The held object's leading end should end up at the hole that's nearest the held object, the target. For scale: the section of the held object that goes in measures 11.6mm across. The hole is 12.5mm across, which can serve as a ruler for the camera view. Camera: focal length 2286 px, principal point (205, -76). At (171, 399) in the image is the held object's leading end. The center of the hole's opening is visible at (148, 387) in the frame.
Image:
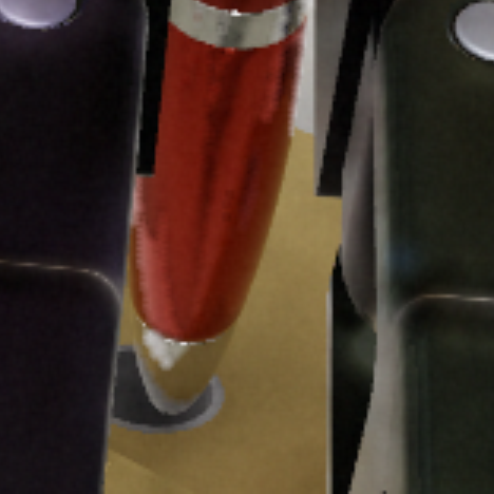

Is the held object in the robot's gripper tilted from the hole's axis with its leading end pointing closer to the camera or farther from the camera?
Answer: farther

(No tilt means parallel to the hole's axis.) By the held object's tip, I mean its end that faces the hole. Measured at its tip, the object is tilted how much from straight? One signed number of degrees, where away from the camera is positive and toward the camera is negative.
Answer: +20°

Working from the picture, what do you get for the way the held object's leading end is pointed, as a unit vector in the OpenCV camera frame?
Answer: [-0.10, 0.73, 0.67]

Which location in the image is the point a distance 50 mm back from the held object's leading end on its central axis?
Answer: (228, 21)

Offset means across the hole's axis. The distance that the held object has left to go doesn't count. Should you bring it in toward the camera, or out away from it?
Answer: Out away from it

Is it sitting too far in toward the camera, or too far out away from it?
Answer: Too far in toward the camera

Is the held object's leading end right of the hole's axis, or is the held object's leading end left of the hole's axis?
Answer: right

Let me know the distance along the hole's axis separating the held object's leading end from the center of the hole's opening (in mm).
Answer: 1 mm

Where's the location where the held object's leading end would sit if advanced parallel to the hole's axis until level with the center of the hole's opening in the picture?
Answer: (169, 411)
